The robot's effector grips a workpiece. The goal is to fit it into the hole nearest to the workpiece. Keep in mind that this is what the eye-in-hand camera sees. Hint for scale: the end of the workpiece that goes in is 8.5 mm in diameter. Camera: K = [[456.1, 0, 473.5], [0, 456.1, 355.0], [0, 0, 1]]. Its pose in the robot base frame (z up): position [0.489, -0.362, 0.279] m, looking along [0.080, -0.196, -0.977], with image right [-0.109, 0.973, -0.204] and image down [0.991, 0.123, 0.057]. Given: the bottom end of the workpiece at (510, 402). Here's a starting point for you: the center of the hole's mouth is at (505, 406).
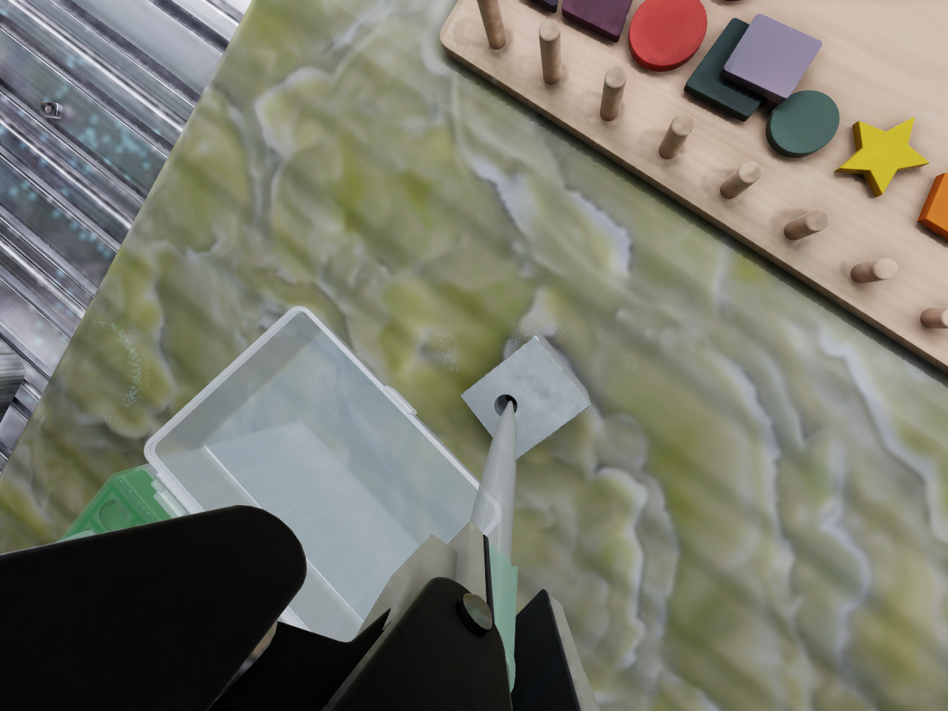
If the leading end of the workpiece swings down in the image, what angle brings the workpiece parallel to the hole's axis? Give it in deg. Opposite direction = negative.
7

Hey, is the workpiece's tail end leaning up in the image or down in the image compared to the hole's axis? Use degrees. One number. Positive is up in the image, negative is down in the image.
-7

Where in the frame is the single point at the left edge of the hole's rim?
(494, 405)

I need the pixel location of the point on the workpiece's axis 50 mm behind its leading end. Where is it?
(504, 440)

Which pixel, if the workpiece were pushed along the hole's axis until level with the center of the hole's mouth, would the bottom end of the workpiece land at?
(511, 400)

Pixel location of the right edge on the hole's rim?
(517, 406)

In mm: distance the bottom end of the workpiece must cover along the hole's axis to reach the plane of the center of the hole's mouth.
Unclear from nearly end-on: about 0 to 18 mm. A look from the side would settle it.

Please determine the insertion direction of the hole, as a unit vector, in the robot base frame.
[0.00, 0.00, -1.00]

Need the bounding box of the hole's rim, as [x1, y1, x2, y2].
[494, 394, 517, 417]

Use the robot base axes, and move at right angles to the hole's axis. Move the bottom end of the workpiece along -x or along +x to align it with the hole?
+x

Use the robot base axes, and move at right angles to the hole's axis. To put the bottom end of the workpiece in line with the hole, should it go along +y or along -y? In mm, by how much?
-y, 2.7 mm

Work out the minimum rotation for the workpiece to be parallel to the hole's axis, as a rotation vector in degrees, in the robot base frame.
[5, -7, 0]

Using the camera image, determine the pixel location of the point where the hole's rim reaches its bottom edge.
(505, 417)

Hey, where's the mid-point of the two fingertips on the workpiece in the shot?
(486, 597)

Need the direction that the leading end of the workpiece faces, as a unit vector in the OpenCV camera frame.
[0.12, -0.19, 0.97]

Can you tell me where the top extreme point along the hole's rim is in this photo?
(505, 394)

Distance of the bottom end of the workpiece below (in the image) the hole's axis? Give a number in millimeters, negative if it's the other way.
-2.6

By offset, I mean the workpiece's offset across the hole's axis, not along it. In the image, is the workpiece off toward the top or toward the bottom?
Top

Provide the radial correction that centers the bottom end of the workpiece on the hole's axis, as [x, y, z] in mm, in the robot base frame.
[2.9, -2.7, 0.0]

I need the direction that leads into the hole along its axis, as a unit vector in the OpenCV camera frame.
[0.20, -0.06, 0.98]

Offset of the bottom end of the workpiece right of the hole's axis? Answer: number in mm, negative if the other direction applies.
3.0

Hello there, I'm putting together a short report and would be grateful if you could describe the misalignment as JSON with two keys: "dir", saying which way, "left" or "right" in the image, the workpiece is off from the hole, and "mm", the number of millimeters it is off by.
{"dir": "right", "mm": 3.0}
